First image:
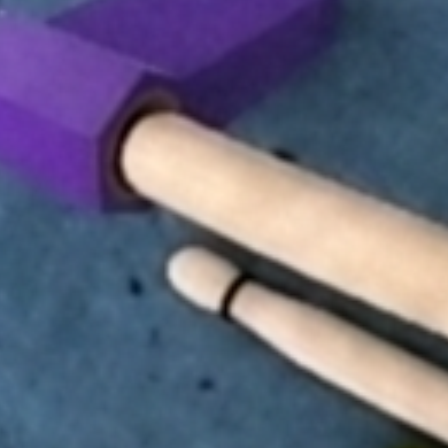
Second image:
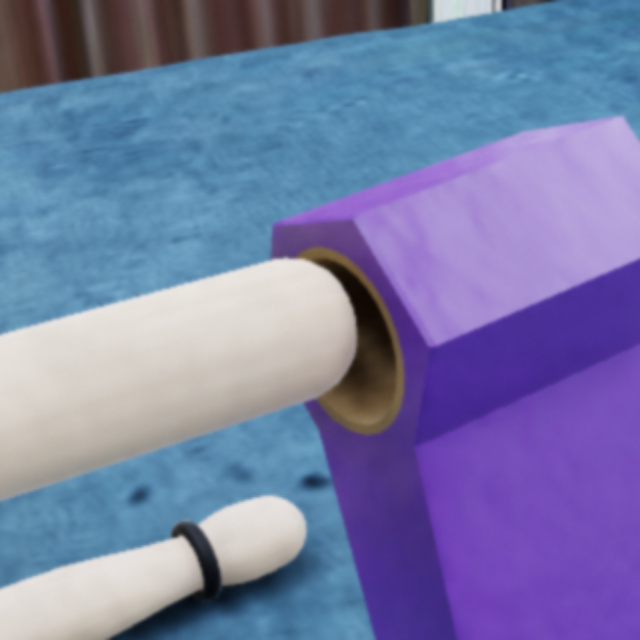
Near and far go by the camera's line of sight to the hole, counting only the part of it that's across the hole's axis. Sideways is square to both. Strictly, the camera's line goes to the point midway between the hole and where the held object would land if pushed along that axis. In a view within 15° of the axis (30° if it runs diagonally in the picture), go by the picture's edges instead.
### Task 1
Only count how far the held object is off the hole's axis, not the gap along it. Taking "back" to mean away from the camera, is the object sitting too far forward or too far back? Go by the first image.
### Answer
too far forward
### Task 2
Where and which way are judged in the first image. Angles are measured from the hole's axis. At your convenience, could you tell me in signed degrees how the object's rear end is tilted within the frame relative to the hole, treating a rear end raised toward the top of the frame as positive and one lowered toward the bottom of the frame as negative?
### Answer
-2°
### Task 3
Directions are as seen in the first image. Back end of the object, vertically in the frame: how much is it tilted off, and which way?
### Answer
2°, down
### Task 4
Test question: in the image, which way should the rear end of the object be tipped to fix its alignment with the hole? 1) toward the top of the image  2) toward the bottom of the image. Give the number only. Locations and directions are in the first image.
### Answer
1
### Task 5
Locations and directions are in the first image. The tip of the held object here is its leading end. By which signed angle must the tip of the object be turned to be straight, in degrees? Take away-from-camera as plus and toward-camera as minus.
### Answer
-5°
